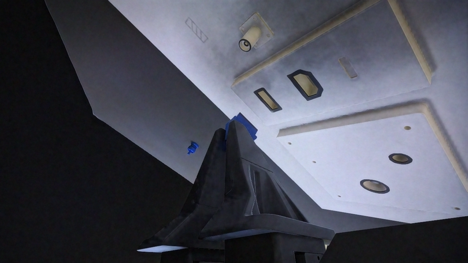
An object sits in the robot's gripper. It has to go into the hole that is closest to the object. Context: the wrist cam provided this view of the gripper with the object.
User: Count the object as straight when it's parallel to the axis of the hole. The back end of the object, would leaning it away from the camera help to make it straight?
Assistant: Yes

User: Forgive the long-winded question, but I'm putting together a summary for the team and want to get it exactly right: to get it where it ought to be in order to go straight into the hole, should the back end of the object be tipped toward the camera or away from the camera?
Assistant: Away

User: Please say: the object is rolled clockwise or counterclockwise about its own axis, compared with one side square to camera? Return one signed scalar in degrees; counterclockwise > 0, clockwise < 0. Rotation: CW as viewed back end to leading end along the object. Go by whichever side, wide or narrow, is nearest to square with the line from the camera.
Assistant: -14.4

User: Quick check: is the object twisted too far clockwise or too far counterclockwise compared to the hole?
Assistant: counterclockwise

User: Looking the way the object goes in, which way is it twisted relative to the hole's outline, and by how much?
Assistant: Counterclockwise, 9.7°
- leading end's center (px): [246, 123]
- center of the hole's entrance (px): [267, 100]
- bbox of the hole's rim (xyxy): [256, 90, 278, 110]
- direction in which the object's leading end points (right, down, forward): [0.35, -0.50, 0.79]
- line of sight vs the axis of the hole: 51.2°
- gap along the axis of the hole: 28.3 mm
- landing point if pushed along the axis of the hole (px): [262, 97]
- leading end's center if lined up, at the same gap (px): [251, 127]
